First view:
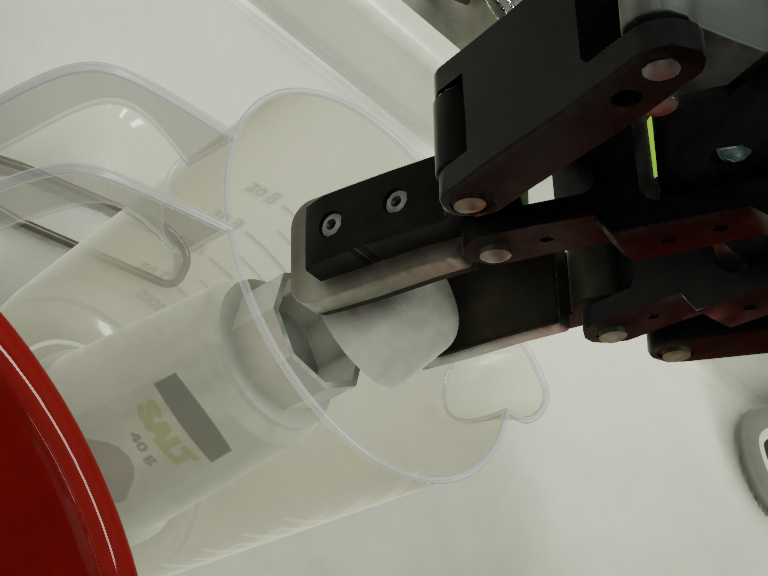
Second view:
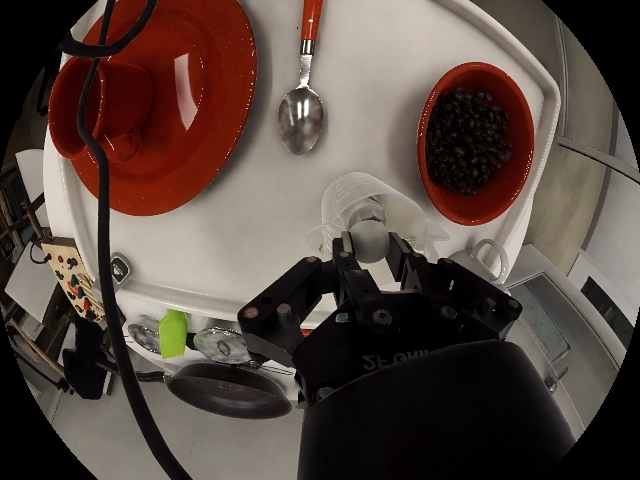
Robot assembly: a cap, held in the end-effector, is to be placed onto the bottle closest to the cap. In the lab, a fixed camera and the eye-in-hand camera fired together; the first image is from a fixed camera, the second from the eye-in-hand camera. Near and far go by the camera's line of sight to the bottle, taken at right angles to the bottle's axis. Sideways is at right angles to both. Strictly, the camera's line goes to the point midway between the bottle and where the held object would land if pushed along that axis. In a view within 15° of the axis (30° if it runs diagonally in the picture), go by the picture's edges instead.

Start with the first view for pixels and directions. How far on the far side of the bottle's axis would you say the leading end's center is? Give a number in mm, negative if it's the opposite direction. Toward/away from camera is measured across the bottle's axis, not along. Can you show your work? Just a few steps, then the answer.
The first view: leading end at (358, 316), bottle at (320, 329)
The second view: leading end at (367, 237), bottle at (371, 231)
Let g be the gap along the axis, d the offset away from the first view's camera, and s the offset downward in the first view
s ≈ 1.2 mm
In the first view it looks 7.8 mm out along the axis: 0.83 g + 0.56 d = 7.8
In the second view it looks -4.8 mm across the axis (right is positive): -1.0 d - 0.02 s = -4.8
Solving: g = 6.2 mm, d = 4.8 mm
So: 4.8

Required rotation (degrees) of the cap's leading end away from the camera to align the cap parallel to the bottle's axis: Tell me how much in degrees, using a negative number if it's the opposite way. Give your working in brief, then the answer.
If it were straight, the cap would be seen about 57° from end-on
It's seen about 68° from end-on
Its back end leans 68 - 57 = 11° farther from the camera, so its leading end points closer to the camera
So: 11
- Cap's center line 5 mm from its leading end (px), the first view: (378, 304)
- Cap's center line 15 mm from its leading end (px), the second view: (370, 251)
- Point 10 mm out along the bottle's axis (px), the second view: (375, 237)
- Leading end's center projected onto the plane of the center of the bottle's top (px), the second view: (365, 233)
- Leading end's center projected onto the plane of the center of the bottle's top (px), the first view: (335, 328)

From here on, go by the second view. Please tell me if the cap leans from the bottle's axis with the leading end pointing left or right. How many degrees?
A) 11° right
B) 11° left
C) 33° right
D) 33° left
A

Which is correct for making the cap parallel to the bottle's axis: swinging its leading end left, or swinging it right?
Left
